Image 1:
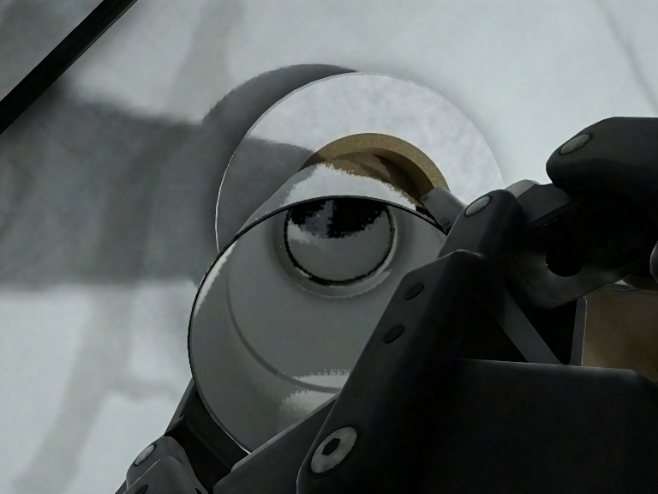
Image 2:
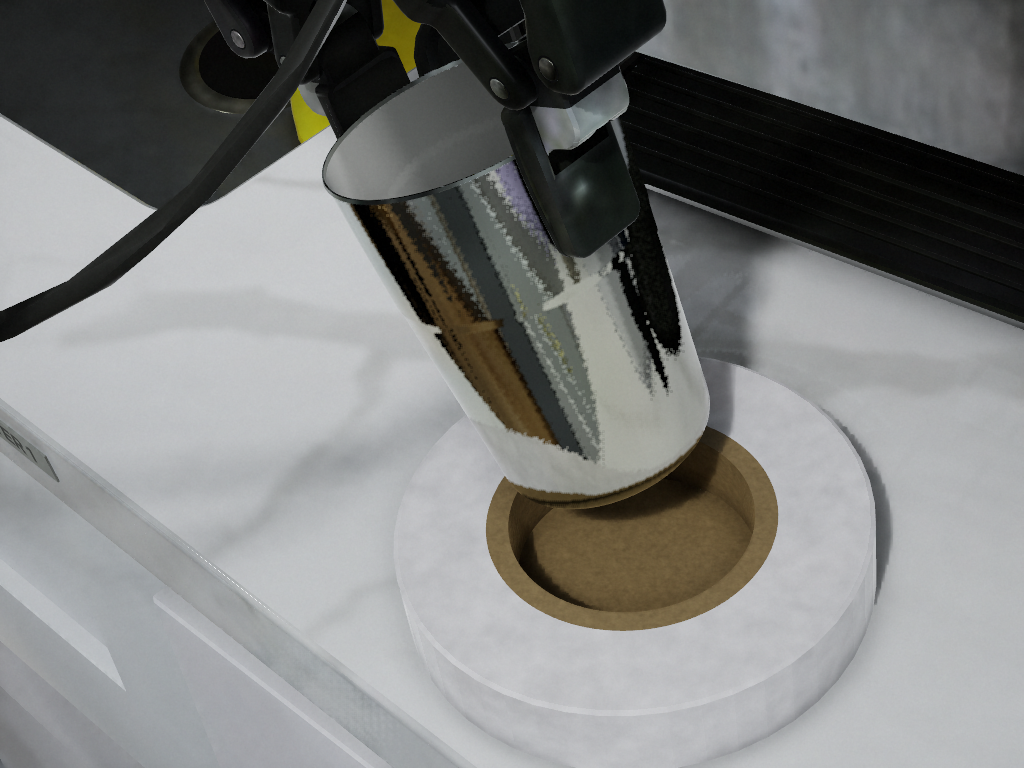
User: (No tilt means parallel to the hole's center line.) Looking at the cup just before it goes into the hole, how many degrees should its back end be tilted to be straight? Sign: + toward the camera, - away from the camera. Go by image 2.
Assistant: +11.6°

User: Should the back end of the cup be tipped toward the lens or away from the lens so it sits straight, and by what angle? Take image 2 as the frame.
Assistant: Toward the lens, 11.6°

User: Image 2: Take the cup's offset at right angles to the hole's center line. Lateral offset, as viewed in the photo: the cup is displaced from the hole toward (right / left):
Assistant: Left

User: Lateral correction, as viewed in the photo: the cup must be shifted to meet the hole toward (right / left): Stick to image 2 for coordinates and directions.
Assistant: Right

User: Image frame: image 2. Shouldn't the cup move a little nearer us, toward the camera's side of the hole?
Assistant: Yes

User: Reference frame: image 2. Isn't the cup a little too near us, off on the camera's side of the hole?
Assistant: No

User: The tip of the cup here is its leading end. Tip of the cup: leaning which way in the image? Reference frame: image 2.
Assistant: Right

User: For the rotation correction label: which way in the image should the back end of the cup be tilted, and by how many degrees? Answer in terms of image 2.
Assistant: Right, 14.8°
